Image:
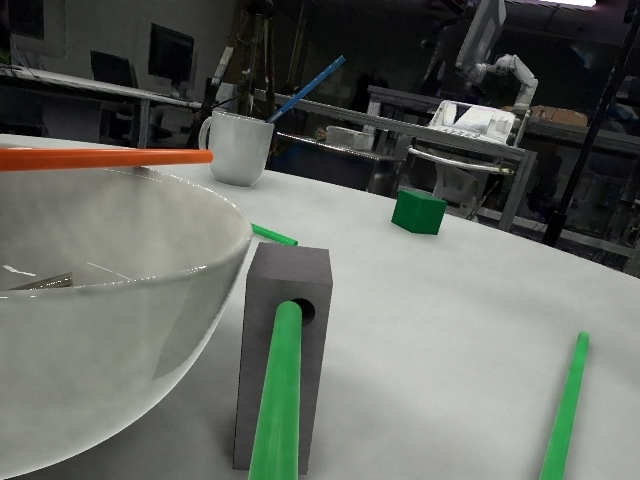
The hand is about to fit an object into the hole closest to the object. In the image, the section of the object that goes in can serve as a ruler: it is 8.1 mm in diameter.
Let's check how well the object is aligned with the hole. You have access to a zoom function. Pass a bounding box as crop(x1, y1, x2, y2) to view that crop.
crop(240, 270, 340, 370)
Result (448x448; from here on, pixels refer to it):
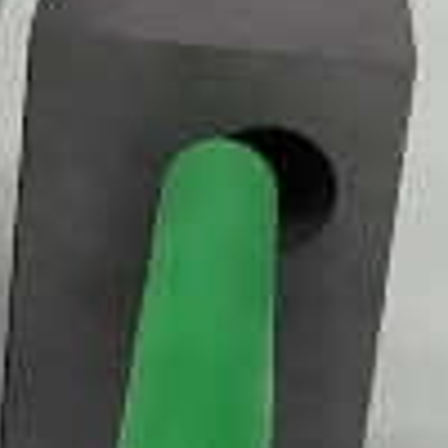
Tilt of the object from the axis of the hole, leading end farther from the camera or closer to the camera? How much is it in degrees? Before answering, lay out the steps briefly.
If it were straight, the object would be seen about 27° from end-on
It's seen about 24° from end-on
Its tail end leans 27 - 24 = 3° closer to the camera, so its leading end points farther from the camera
=> Farther, 3°
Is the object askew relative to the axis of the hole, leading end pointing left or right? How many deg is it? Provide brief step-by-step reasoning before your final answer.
Leading end at (219, 192)
30 mm back along its center line: (199, 415)
If it were straight, that would be at (194, 438)
The difference has a component of 3.4 px right
At about 18.07 px/mm, that's 3.4 / 18.07 = 0.2 mm
Its tail end leans asin(0.2 / 30) = 0° that way
=> 0°
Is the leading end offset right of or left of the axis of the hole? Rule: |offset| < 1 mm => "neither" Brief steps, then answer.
Leading end at (219, 192), hole at (266, 191)
Gap along the axis ≈ 0.5 mm
Pushed straight in, it lands at (219, 188)
Its miss has a component of 46.5 px left
Scale that way ≈ 14.1 px/mm
Offset = 46.5 / 14.1 = 3.3 mm
=> Left
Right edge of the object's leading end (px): (276, 196)
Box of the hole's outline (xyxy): [194, 125, 338, 255]
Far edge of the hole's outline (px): (261, 255)
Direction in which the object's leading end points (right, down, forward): [-0.03, -0.25, 0.97]
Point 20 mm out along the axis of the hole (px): (258, 340)
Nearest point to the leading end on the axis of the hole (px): (266, 195)
